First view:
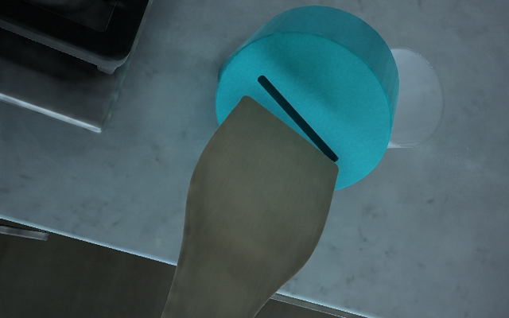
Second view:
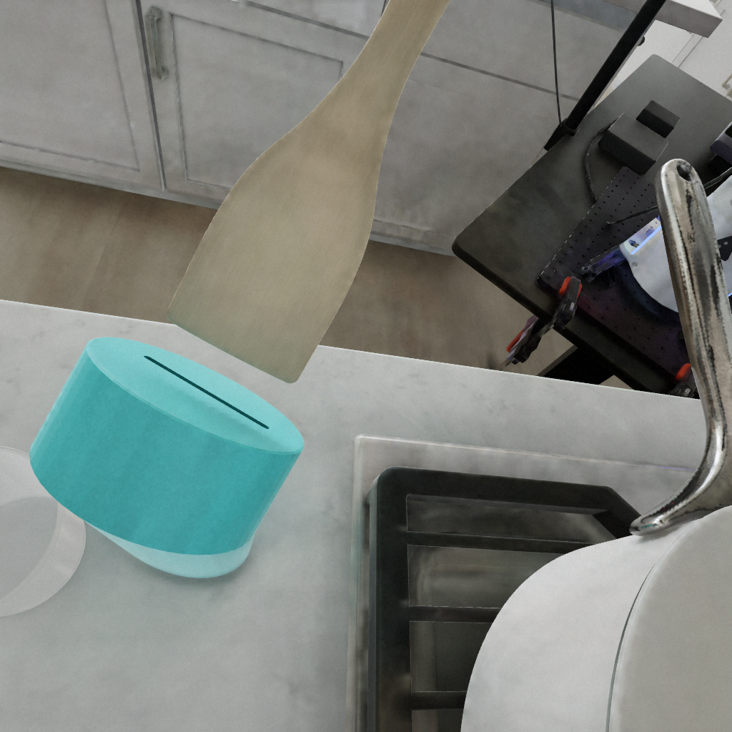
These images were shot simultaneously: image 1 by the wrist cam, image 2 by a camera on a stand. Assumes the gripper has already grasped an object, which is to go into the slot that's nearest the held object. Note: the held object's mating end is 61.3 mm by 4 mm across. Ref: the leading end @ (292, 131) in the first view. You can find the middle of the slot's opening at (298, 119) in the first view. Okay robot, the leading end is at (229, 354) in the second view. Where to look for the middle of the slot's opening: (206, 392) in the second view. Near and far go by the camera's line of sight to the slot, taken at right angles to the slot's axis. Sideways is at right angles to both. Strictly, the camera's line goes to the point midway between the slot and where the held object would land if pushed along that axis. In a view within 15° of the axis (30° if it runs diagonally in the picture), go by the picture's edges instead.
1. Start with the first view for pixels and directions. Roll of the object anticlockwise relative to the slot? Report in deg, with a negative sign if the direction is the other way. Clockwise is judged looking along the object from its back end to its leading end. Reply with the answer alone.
10.2

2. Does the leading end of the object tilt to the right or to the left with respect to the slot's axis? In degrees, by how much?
left, 0.9°

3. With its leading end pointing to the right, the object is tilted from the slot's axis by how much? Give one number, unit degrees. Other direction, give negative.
-0.9

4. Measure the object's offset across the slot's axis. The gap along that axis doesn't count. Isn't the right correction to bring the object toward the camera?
No

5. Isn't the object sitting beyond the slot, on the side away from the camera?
No

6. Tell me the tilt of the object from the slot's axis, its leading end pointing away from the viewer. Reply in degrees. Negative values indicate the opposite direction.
-0.1

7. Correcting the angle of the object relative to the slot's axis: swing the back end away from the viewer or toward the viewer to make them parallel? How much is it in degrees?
toward, 0.1°
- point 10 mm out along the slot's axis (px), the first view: (293, 128)
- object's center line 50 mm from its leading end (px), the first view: (264, 190)
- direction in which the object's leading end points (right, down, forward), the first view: [0.30, -0.54, 0.79]
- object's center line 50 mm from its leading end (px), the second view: (286, 248)
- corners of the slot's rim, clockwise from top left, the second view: (141, 355), (147, 355), (270, 427), (267, 429)
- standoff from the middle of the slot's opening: 19.8 mm
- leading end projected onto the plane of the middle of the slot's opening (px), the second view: (206, 395)
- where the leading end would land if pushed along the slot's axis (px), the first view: (302, 112)

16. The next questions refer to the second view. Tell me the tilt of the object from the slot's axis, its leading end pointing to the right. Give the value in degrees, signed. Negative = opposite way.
1.0
